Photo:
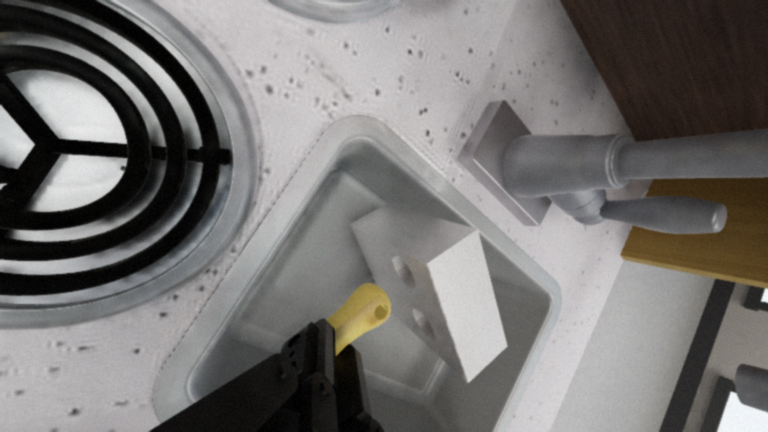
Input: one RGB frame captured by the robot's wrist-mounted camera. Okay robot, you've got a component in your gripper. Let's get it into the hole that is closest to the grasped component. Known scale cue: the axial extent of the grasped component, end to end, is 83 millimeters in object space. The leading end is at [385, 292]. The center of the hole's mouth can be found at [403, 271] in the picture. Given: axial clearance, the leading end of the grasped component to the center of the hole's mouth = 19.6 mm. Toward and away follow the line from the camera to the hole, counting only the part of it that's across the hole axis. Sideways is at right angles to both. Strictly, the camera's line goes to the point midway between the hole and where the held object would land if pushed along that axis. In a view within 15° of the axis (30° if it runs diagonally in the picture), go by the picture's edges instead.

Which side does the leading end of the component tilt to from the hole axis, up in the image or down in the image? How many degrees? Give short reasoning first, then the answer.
Leading end at [385, 292]
30 mm back along its center line: [340, 330]
If it were straight, that would be at [337, 325]
The difference has a component of 5.8 px down in the image
At about 2.02 px/mm, that's 5.8 / 2.02 = 2.9 mm
Its rear end leans asin(2.9 / 30) = 6° that way, so its leading end points up in the image
Answer: Up, 6°
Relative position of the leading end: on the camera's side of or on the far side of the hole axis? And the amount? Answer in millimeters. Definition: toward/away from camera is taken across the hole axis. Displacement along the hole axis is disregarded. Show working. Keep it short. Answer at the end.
Leading end at [385, 292], hole at [403, 271]
Gap along the axis ≈ 19.6 mm
Pushed straight in, it lands at [413, 273]
Its miss has a component of 7.0 px towards the camera
Scale that way ≈ 0.55 px/mm
Offset = 7.0 / 0.55 = 12.7 mm
Answer: Camera's side, 12.7 mm
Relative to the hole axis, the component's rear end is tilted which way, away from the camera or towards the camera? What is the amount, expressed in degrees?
Away, 5°
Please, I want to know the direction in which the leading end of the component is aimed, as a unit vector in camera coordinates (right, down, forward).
[0.77, -0.56, 0.30]
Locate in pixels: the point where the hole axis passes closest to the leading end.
[376, 288]
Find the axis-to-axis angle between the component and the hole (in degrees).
7°
